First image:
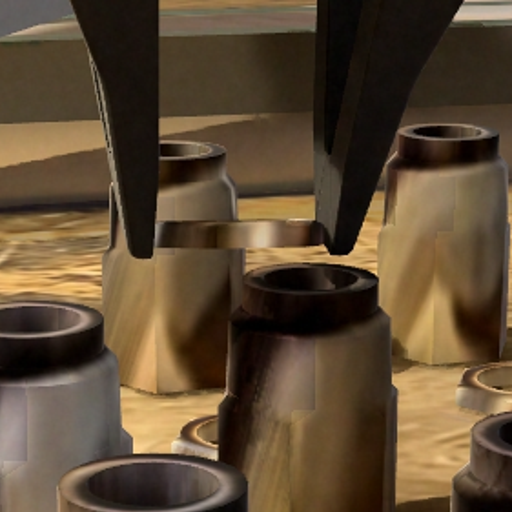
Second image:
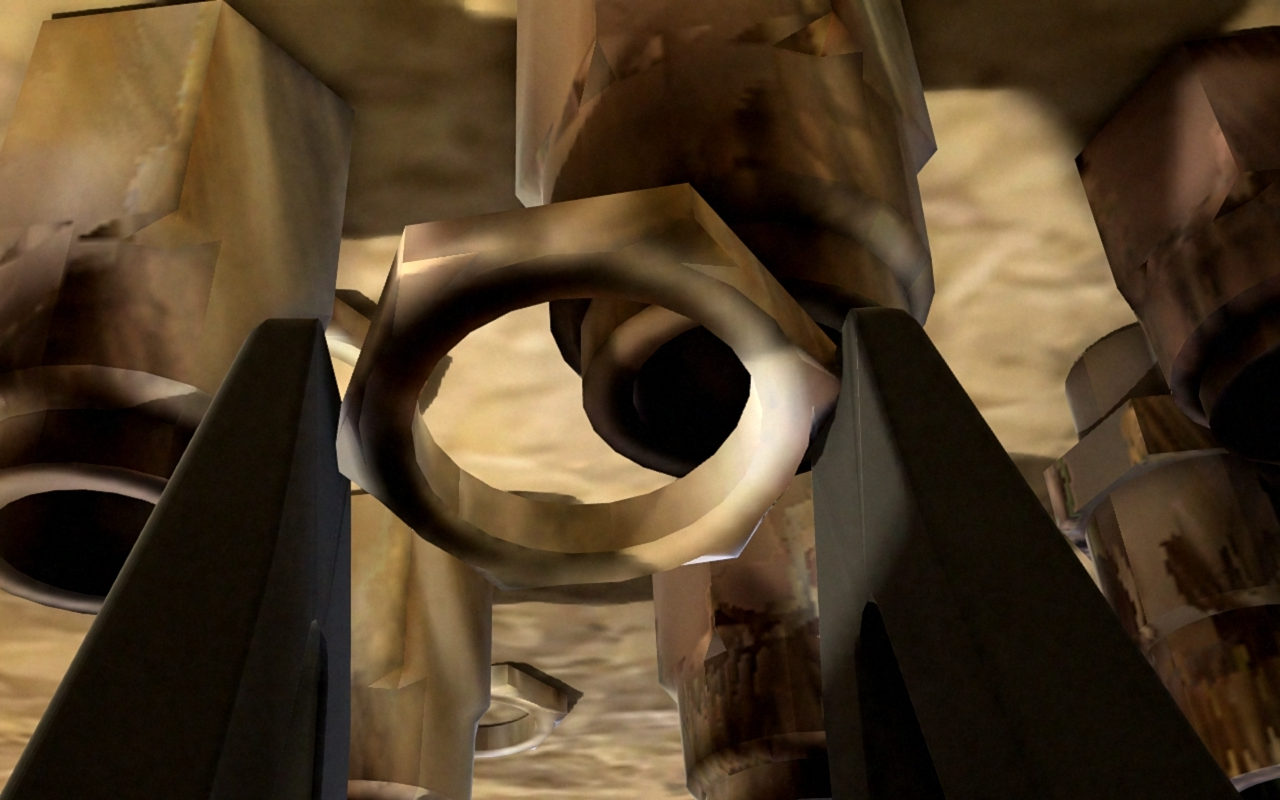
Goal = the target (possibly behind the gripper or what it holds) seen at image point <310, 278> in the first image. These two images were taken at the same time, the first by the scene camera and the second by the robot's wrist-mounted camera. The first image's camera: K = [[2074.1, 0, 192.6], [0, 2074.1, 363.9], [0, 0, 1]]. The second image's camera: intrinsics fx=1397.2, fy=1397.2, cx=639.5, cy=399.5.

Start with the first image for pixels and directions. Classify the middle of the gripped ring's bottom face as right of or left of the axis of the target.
Left
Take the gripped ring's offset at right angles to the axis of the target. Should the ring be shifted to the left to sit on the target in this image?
No
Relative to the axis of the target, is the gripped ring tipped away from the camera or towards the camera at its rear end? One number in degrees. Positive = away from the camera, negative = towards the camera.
12
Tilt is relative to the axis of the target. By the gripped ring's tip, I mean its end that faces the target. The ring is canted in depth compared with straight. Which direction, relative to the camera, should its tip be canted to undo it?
Away from the camera
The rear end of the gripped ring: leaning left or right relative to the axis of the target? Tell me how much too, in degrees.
1 degree left
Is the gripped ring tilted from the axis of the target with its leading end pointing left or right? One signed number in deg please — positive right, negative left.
1
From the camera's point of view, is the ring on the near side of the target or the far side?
The far side.
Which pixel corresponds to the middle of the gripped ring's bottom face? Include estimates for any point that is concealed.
(237, 246)
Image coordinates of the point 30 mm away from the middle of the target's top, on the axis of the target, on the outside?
(312, 84)
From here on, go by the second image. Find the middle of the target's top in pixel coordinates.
(749, 390)
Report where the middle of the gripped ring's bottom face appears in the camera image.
(585, 387)
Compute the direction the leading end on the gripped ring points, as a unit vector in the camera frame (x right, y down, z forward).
[-0.07, -0.67, 0.74]
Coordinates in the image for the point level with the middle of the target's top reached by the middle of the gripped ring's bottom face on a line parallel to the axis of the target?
(583, 331)
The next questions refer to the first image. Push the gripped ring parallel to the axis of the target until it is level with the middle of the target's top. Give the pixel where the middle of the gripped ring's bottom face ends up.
(237, 272)
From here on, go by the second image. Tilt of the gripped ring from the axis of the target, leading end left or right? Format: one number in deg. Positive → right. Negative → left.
-2
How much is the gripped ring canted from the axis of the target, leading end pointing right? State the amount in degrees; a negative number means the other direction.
-2
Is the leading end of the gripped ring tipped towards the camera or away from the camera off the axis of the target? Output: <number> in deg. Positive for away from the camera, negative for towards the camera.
11
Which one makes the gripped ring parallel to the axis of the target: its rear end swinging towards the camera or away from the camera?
Away
